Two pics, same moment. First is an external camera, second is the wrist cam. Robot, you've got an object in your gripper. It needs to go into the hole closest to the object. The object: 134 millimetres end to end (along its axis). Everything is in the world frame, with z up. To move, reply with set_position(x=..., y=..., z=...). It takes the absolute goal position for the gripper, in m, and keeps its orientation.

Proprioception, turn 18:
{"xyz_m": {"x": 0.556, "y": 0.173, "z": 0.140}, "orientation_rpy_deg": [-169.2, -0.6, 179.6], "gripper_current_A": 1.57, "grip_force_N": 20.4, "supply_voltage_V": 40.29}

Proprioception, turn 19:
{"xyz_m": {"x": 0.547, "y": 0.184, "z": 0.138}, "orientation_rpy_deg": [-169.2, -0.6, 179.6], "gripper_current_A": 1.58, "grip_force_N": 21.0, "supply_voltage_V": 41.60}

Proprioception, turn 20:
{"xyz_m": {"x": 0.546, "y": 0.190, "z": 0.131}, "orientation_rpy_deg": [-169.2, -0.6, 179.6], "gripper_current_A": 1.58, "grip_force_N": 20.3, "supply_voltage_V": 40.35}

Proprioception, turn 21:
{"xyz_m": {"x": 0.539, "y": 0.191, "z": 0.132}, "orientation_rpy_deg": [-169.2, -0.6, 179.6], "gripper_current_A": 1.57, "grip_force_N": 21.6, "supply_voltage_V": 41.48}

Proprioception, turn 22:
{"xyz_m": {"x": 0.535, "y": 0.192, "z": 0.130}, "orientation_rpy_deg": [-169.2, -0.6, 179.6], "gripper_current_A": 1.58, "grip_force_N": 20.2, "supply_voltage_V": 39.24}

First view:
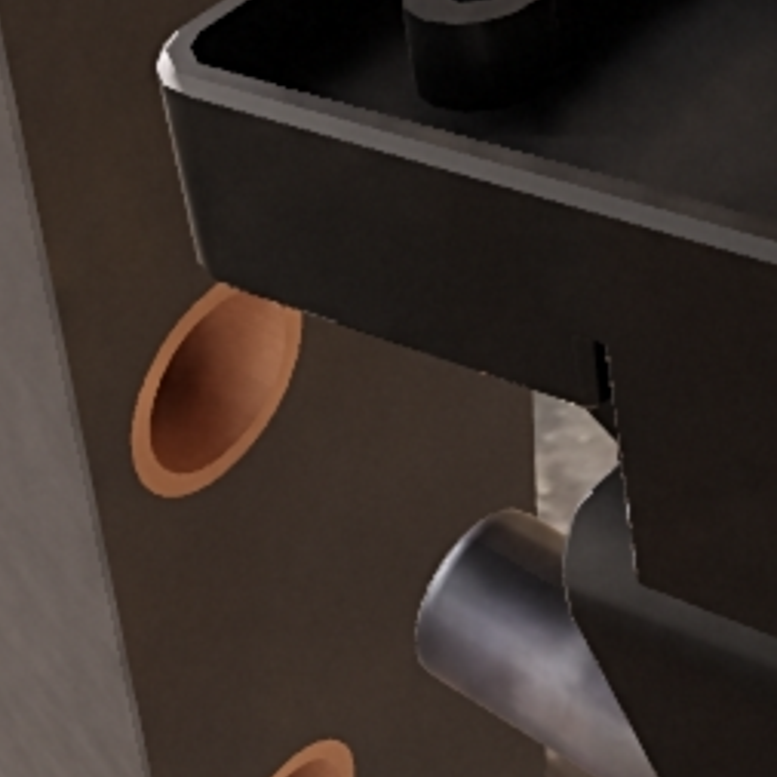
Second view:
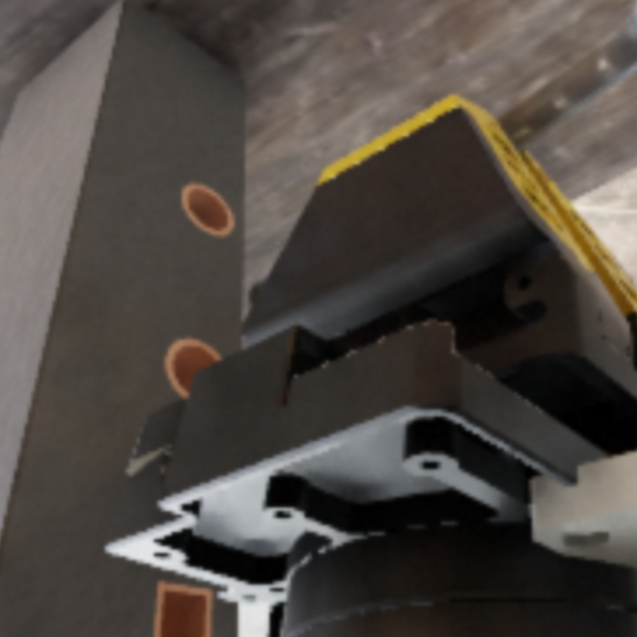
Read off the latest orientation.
[-169.2, -0.6, 179.6]

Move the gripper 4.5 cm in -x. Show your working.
Now at {"x": 0.535, "y": 0.192, "z": 0.130}
Move by {"x": -0.045, "y": 0.000, "z": 0.000}
x: 0.535 - 0.045 = 0.490
y: 0.192 + 0.000 = 0.192
z: 0.130 + 0.000 = 0.130
=> set_position(x=0.490, y=0.192, z=0.130)
